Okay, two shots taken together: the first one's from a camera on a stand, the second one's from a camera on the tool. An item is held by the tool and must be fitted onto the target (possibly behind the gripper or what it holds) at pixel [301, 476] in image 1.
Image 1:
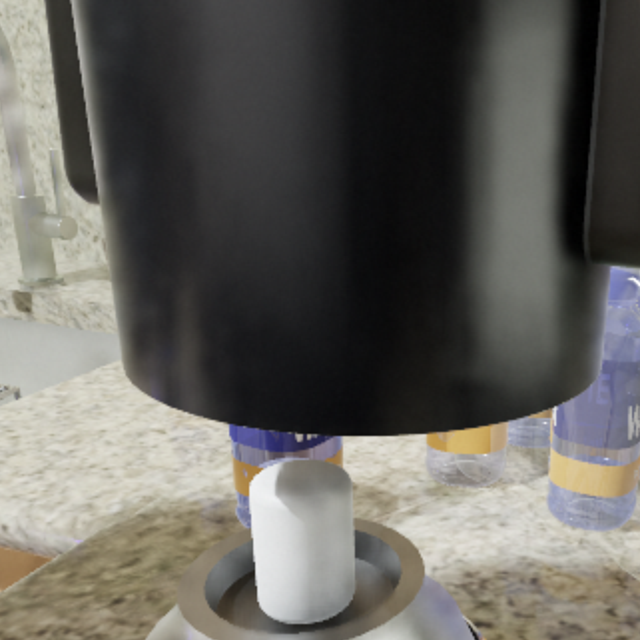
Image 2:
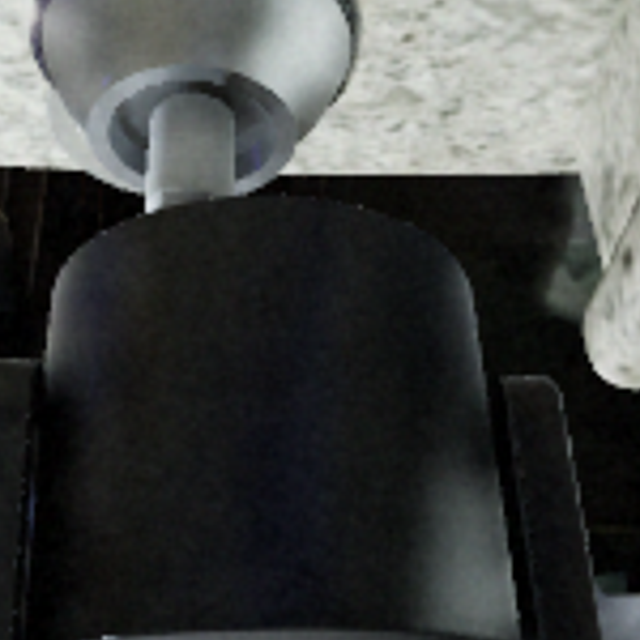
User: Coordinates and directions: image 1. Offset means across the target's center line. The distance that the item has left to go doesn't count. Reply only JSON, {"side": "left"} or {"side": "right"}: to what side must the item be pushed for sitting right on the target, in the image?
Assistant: {"side": "left"}
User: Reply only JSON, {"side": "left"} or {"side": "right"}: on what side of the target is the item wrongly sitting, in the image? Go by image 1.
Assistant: {"side": "right"}
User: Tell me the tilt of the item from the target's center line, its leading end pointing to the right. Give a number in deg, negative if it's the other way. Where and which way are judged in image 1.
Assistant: 0.1
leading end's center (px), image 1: (379, 348)
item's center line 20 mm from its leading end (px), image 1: (376, 165)
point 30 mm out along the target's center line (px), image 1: (288, 226)
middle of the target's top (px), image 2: (189, 217)
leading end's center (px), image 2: (262, 317)
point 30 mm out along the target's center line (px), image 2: (185, 419)
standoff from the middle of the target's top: 17.0 mm
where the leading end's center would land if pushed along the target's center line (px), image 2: (259, 208)
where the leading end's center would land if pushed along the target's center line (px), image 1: (380, 480)
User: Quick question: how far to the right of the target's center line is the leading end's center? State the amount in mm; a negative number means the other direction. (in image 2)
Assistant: 9.3
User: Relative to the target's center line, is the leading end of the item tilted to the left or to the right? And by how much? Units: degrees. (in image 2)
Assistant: 0.1 degrees right
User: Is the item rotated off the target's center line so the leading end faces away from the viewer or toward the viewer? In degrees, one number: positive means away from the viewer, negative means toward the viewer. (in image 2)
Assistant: 0.1
